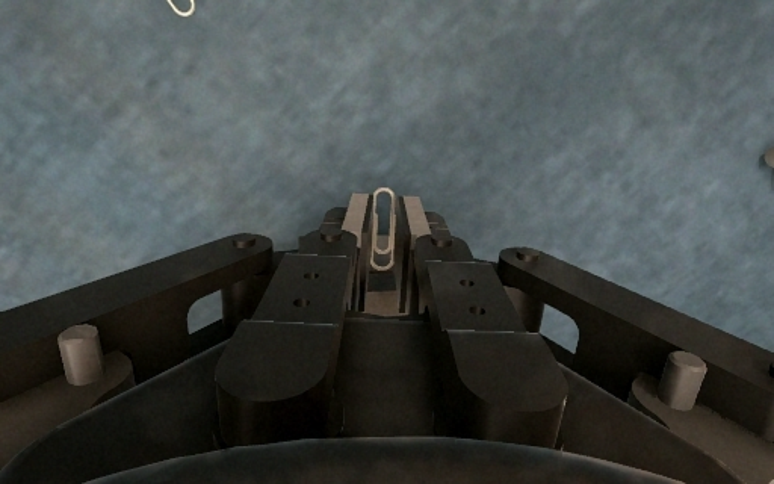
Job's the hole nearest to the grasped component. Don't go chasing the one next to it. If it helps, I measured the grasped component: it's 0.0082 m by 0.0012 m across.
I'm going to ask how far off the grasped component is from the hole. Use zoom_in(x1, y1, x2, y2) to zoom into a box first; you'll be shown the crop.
zoom_in(310, 150, 470, 310)
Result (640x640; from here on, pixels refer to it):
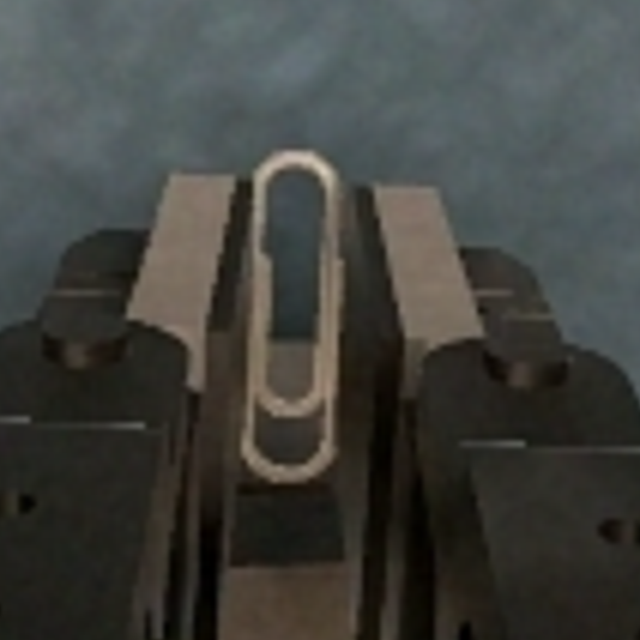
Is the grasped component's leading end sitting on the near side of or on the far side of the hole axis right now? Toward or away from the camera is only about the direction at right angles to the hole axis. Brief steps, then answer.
Leading end at (285, 480), hole at (284, 488)
Gap along the axis ≈ 2.7 mm
Pushed straight in, it lands at (283, 509)
Its miss has a component of 20.5 px to the near side
Scale that way ≈ 5.17 px/mm
Offset = 20.5 / 5.17 = 4.0 mm
Final answer: near side
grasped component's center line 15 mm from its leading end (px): (294, 313)
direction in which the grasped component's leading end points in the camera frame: [-0.06, 0.93, 0.37]
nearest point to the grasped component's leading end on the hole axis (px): (285, 460)
